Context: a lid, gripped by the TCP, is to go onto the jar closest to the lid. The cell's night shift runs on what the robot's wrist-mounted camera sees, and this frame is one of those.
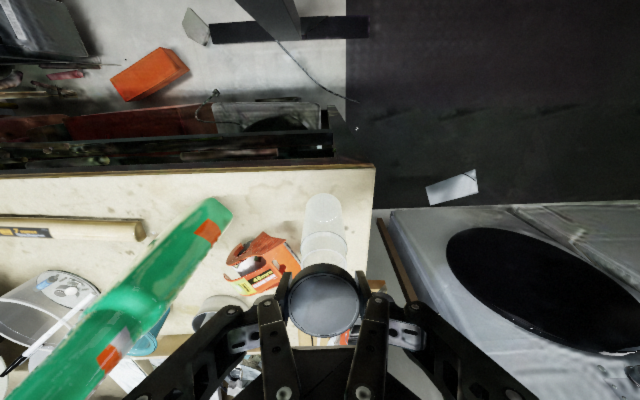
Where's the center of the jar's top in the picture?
(323, 266)

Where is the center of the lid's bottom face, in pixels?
(323, 295)

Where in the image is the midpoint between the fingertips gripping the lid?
(323, 280)

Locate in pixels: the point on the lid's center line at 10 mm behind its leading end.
(323, 304)

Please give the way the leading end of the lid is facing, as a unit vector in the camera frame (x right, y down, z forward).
[0.02, -0.18, 0.98]

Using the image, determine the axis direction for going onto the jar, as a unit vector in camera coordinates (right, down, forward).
[0.01, -0.47, 0.88]

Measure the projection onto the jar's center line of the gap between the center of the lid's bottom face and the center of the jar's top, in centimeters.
3.32

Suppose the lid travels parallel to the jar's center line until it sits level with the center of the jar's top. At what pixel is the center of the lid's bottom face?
(323, 262)

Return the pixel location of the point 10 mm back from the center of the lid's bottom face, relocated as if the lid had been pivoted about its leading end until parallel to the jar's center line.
(323, 307)

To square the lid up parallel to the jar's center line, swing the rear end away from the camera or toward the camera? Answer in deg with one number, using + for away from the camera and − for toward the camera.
17.5

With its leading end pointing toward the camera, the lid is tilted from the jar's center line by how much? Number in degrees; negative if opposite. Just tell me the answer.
-17.5

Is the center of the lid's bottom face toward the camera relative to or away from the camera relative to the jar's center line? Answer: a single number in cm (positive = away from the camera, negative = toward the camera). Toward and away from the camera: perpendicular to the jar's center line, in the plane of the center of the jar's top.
-0.52

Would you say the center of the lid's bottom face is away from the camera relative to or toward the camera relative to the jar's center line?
Toward
